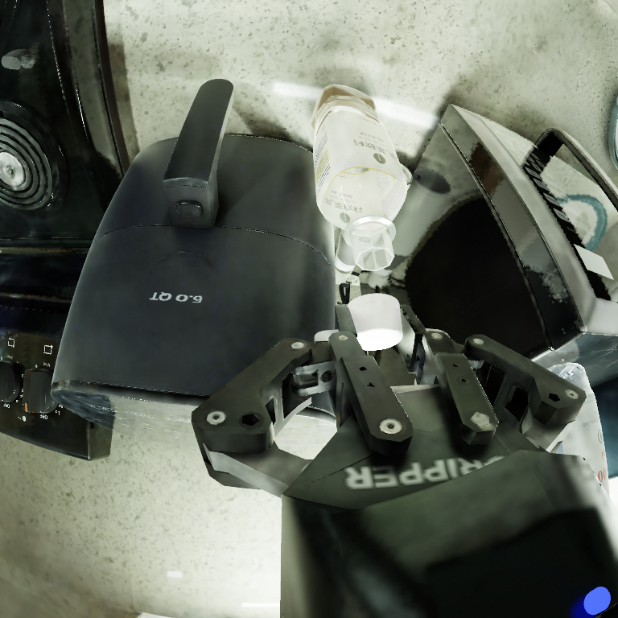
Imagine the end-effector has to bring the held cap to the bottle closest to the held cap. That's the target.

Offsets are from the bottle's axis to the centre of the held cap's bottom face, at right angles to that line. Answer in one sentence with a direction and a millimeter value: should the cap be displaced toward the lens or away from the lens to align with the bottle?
It should be displaced 1.5 mm toward the lens.
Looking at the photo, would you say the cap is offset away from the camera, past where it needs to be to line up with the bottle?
Yes
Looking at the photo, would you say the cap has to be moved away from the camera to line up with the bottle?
No
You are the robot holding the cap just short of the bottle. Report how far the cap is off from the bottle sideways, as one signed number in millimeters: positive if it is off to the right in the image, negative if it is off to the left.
-5.2 mm
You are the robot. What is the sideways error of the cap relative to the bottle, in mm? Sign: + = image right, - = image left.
-5.2 mm
